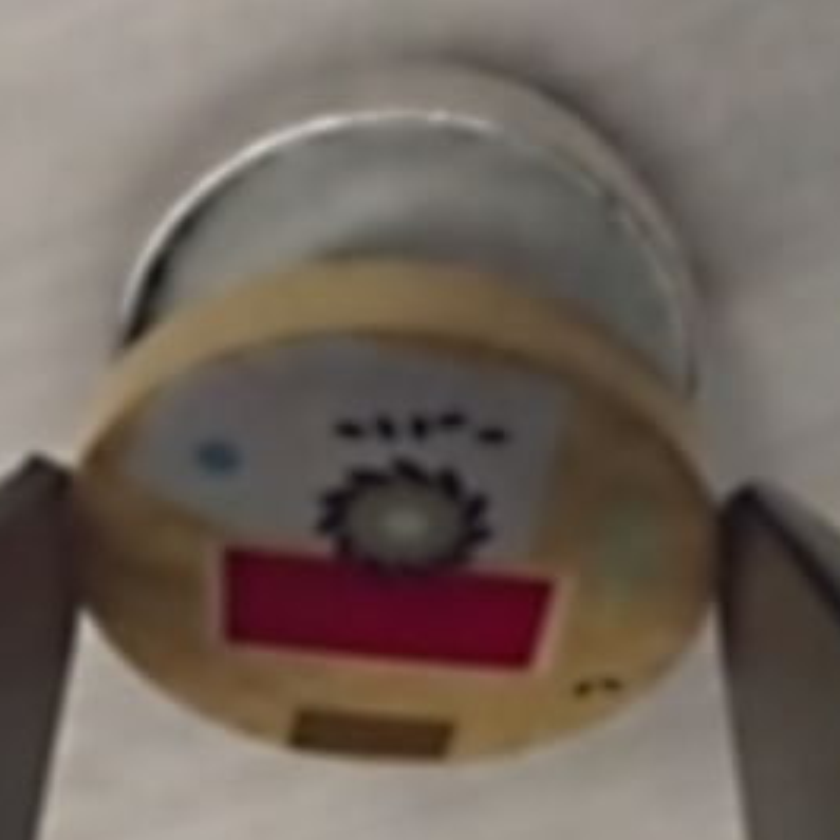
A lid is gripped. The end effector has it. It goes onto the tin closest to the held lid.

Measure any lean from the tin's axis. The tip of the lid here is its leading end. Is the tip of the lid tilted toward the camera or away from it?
toward
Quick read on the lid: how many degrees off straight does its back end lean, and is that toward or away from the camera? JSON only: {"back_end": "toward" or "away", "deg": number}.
{"back_end": "away", "deg": 14.4}
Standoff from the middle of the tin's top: 10.9 mm
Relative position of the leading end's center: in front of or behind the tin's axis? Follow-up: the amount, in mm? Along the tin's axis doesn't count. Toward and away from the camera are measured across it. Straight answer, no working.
Behind, 9.8 mm
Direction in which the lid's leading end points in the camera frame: [0.03, -0.61, 0.79]
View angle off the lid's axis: 46.7°
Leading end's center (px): (393, 520)
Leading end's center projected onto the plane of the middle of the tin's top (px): (395, 469)
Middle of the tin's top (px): (401, 394)
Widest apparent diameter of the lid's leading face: 643 px
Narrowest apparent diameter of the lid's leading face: 448 px
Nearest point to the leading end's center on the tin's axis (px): (399, 441)
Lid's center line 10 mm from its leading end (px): (388, 590)
